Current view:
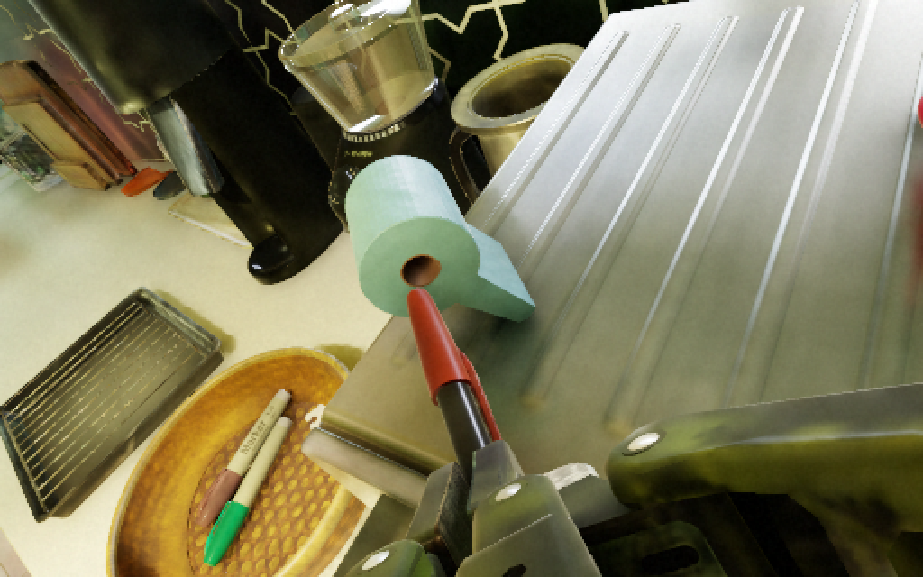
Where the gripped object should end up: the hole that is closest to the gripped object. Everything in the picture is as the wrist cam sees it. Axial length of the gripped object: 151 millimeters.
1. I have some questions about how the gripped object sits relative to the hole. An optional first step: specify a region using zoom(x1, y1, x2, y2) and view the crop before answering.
zoom(320, 220, 530, 430)
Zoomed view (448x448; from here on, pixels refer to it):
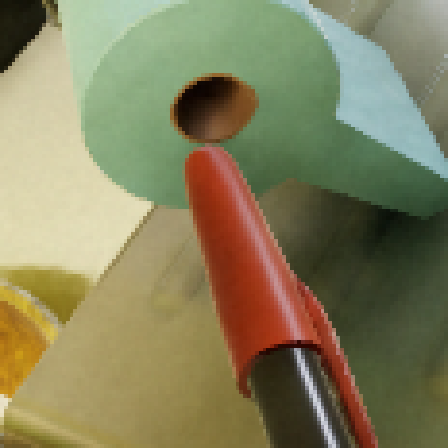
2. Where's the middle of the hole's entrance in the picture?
(214, 108)
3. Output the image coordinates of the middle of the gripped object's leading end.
(206, 161)
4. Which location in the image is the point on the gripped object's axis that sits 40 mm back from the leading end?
(290, 392)
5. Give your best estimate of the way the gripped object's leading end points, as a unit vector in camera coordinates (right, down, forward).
[-0.29, -0.65, 0.70]
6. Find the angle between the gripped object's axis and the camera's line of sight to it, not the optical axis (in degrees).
44°
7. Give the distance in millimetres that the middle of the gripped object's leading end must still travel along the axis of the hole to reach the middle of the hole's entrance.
13 mm
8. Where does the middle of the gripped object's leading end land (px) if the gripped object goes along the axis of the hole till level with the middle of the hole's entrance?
(189, 107)
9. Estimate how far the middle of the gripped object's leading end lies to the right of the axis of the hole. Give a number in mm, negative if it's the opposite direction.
-3
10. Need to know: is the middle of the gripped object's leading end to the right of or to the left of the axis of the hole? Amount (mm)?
Left, 3 mm
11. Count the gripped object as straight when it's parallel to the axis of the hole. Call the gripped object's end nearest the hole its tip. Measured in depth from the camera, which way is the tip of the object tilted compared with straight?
Toward the camera
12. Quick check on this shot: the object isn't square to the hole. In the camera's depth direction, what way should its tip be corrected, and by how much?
Away from the camera, 4°
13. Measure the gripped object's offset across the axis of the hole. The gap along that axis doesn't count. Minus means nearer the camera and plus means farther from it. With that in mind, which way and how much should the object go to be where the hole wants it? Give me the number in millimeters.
+2 mm
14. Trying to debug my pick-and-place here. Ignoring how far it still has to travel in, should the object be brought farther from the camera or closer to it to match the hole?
Farther
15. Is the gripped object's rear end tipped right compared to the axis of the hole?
Yes
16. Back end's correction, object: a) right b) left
b
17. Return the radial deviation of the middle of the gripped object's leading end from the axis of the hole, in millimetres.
4 mm
